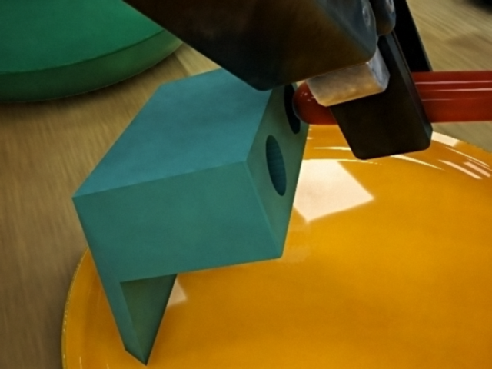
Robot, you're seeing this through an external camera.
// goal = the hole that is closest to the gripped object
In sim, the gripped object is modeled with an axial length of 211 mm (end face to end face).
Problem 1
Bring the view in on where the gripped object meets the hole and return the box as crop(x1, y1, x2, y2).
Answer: crop(262, 0, 492, 230)
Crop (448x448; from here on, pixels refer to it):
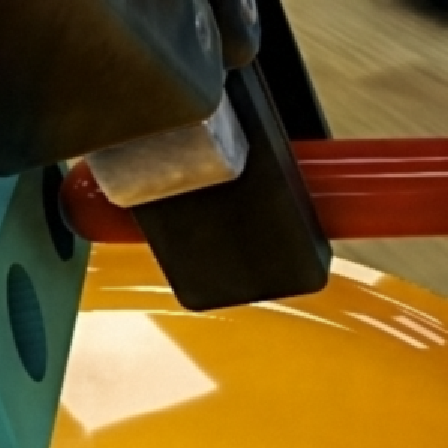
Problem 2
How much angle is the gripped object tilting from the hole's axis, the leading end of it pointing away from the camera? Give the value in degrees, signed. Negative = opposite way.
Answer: 5
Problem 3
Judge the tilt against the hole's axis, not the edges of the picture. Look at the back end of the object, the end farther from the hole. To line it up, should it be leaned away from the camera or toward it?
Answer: Away
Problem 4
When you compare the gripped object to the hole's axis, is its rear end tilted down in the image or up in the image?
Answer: Down
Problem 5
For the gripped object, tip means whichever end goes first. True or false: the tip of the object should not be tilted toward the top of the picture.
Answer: True
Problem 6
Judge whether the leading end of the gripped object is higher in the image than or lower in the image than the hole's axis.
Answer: Higher
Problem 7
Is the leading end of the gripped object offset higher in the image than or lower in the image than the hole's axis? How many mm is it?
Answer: Higher, 1.8 mm
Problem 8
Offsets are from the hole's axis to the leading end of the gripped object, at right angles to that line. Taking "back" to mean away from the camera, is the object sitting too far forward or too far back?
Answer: too far back
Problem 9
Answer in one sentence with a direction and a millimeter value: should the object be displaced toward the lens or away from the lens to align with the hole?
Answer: It should be displaced 2.4 mm toward the lens.
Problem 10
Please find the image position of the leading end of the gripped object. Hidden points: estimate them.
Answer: (62, 197)
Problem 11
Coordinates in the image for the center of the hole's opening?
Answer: (59, 210)
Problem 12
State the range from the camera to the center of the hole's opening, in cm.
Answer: 17.4 cm
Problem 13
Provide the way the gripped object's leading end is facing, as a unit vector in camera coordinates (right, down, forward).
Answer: [-0.92, -0.02, 0.38]
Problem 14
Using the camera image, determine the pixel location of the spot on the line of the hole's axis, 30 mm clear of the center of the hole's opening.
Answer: (257, 163)
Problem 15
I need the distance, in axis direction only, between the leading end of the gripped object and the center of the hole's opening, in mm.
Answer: 0.4 mm
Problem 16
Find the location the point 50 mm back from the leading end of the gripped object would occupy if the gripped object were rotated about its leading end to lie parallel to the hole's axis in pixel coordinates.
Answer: (402, 115)
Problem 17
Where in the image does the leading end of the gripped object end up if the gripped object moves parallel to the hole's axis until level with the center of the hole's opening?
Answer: (59, 197)
